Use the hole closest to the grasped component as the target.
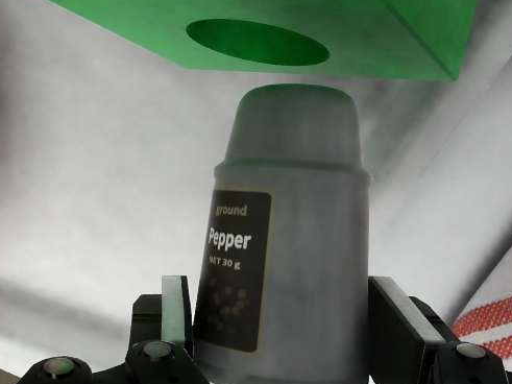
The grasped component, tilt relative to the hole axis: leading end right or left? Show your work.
Leading end at (298, 90)
50 mm back along its center line: (281, 291)
If it were straight, that would be at (255, 288)
The difference has a component of 26.8 px right
At about 3.99 px/mm, that's 26.8 / 3.99 = 6.7 mm
Its tail end leans asin(6.7 / 50) = 8° that way, so its leading end points left
Answer: Left
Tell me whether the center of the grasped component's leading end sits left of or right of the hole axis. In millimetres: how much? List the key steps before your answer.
Leading end at (298, 90), hole at (256, 44)
Gap along the axis ≈ 9.5 mm
Pushed straight in, it lands at (306, 52)
Its miss has a component of 50.6 px right
Scale that way ≈ 4.07 px/mm
Offset = 50.6 / 4.07 = 12.4 mm
Answer: Right, 12.4 mm
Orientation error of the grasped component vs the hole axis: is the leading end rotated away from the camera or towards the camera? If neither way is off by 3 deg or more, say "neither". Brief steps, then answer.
If it were straight, the grasped component would be seen about 79° from end-on
It's seen about 80° from end-on
Its tail end leans 80 - 79 = 1° away from the camera, so its leading end points towards the camera
Answer: neither
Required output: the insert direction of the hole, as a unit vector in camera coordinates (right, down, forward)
[0.20, -0.98, -0.08]
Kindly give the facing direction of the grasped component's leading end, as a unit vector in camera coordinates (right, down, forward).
[0.07, -0.99, -0.09]
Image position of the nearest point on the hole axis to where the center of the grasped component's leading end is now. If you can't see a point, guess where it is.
(248, 82)
